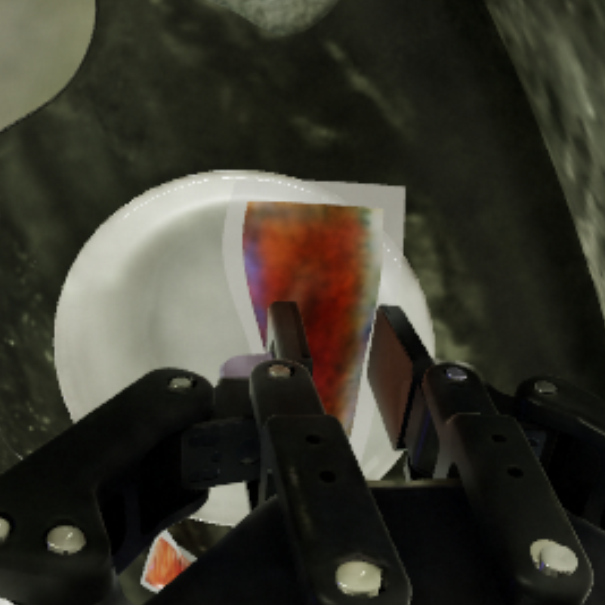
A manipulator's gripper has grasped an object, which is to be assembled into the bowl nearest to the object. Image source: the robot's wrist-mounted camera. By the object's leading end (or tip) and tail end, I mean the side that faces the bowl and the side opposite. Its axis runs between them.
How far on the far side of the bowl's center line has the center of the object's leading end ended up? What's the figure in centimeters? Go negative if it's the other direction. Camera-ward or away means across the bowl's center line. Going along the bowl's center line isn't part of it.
-1.45

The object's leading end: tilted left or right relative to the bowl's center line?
Left

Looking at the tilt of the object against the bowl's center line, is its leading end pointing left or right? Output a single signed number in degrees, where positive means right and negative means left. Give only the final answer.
-7

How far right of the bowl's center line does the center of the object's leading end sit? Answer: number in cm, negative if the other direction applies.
1.53
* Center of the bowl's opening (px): (238, 368)
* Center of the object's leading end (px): (296, 349)
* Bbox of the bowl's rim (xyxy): [61, 178, 426, 521]
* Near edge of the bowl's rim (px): (269, 181)
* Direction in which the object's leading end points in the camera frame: [-0.03, -0.26, 0.96]
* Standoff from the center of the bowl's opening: 1.45 cm
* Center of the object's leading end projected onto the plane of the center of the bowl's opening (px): (297, 332)
